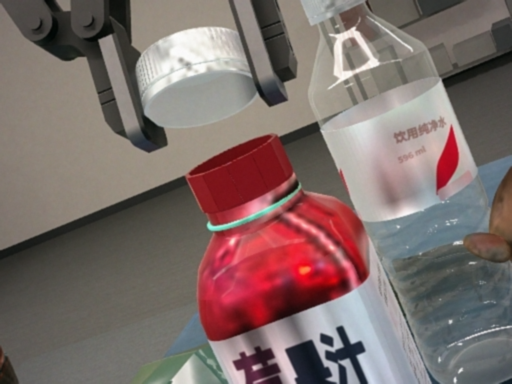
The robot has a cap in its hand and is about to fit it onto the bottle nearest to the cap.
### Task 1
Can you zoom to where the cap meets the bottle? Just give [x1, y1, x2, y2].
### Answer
[120, 20, 330, 230]
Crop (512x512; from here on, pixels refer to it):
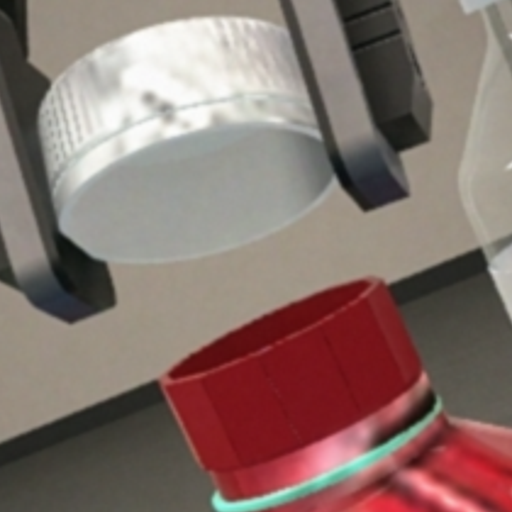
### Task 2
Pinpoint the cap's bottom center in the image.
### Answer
[203, 197]
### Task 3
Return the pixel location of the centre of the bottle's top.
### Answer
[269, 329]
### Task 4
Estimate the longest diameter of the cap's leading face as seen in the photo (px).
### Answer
294 px
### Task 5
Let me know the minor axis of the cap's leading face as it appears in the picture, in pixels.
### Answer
124 px
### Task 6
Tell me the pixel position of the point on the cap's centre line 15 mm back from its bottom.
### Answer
[177, 101]
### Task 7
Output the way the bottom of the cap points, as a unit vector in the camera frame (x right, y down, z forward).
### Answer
[0.26, 0.92, -0.30]
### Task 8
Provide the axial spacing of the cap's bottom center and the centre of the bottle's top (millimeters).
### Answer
20.2 mm
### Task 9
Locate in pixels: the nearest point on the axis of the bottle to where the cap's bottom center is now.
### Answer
[206, 195]
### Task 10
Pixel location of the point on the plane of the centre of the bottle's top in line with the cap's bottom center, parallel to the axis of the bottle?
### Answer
[266, 330]
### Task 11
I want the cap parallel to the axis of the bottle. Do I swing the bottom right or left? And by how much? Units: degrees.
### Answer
right, 9°
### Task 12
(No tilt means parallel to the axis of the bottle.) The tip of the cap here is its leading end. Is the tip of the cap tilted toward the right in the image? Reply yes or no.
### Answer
no
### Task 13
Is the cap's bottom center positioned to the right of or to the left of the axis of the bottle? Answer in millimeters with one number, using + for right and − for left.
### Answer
-0.4
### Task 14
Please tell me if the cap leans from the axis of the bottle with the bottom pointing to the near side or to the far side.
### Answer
near side
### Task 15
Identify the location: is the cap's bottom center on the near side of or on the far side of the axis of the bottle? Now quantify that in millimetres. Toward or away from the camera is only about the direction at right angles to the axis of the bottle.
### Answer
Unclear from this view: somewhere between 7.0 mm to the near side and 4.0 mm to the far side. I'd look again from closer, or from another side.
